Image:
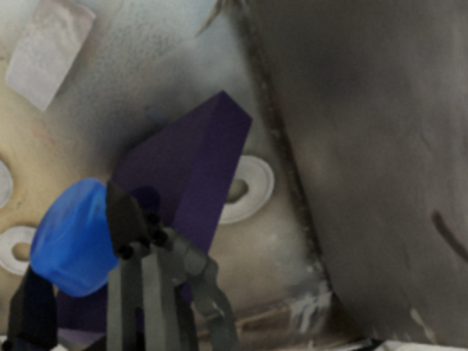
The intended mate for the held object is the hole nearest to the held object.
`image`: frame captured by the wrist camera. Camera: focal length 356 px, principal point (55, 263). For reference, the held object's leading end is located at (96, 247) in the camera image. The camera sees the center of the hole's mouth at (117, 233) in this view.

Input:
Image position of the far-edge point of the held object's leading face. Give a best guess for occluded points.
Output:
(77, 232)
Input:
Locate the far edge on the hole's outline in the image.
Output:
(99, 223)
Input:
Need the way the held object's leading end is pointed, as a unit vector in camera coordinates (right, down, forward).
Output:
[0.77, 0.47, 0.44]
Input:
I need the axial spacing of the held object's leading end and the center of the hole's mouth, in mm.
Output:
5
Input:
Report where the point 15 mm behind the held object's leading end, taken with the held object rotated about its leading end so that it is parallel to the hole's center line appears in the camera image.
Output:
(74, 232)
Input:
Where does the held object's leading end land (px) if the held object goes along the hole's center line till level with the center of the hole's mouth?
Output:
(104, 252)
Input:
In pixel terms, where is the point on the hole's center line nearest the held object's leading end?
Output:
(109, 228)
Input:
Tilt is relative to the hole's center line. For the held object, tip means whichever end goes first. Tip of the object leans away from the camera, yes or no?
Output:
Yes
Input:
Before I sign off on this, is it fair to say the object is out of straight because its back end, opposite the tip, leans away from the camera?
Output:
No
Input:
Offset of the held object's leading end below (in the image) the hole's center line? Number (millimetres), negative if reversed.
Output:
12
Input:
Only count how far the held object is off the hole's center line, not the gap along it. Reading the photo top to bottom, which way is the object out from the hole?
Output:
Toward the bottom
